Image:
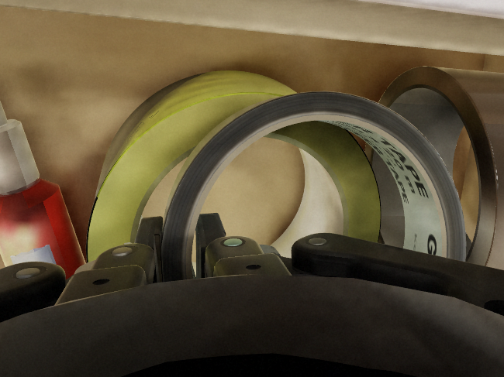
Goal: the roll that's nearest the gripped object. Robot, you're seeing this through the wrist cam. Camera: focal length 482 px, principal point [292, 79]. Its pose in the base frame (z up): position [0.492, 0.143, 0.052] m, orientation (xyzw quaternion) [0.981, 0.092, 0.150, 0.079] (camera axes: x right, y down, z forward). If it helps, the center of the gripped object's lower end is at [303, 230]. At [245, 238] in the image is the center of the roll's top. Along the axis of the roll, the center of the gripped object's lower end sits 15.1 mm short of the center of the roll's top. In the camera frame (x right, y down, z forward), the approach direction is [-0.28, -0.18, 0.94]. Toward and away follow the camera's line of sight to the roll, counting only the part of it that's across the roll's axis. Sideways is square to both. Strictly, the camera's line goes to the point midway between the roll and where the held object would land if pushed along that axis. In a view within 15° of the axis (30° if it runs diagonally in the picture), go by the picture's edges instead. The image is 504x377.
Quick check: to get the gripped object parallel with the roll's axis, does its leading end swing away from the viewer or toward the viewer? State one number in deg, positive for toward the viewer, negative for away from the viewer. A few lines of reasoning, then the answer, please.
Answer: If it were straight, the gripped object would be seen about 33° from end-on
It's seen about 19° from end-on
Its back end leans 33 - 19 = 14° toward the viewer, so its leading end points away from the viewer
So: 14

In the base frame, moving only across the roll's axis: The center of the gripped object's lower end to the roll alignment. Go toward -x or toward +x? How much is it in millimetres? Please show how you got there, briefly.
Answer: Move to the right ≈ -18.8 mm, along [0.81, 0.58, 0.00]
Move away from the viewer ≈ 0.8 mm, along [0.58, -0.81, 0.00]
x: -18.8 × 0.81 + 0.8 × 0.58 = -14.8 mm
So: -x, 14.8 mm

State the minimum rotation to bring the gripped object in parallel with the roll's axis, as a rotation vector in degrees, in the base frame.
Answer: [14, 6, 0]

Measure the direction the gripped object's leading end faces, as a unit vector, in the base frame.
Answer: [0.10, -0.24, -0.97]

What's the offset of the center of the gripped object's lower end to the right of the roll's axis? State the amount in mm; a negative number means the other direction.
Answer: 18.8

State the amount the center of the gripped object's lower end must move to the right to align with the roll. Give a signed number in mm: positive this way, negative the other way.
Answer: -18.8

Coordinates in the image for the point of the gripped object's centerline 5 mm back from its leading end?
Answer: [306, 234]

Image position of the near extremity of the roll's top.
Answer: [178, 108]

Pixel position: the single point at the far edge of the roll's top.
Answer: [302, 346]

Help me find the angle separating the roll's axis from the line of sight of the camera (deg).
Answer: 31 degrees

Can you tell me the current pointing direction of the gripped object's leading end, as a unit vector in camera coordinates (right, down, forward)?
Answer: [-0.23, 0.08, 0.97]

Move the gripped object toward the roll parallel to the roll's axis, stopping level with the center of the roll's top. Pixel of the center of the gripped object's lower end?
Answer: [290, 211]
